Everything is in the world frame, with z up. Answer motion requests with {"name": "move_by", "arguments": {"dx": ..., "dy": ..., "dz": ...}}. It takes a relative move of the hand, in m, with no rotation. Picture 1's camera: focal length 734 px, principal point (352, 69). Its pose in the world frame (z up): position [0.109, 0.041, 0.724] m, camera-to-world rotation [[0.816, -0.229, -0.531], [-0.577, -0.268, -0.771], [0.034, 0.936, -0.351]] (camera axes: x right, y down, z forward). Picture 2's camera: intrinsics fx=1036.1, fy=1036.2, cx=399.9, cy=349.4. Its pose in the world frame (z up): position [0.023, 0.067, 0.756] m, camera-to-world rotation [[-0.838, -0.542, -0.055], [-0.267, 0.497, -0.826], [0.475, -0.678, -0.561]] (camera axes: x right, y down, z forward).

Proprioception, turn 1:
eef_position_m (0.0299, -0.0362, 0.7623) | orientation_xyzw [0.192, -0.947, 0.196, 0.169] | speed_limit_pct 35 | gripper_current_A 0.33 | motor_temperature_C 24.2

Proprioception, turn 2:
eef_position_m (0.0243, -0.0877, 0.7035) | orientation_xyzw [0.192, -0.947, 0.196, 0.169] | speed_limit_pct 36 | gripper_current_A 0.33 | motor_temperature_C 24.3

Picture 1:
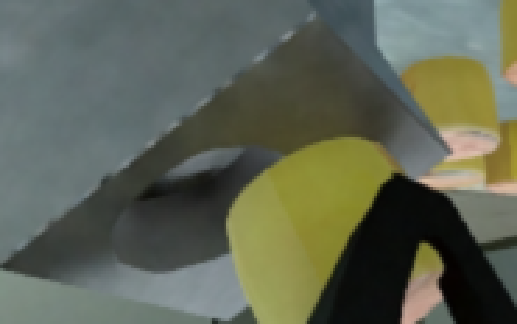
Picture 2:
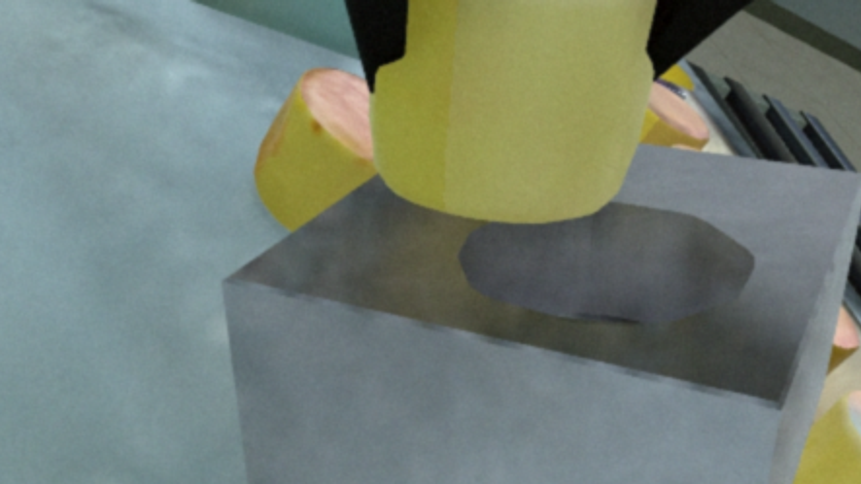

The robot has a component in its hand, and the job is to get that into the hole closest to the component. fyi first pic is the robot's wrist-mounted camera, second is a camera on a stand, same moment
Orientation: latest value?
[0.192, -0.947, 0.196, 0.169]
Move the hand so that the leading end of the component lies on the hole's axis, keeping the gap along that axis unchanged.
{"name": "move_by", "arguments": {"dx": -0.0147, "dy": 0.0102, "dz": 0.0089}}
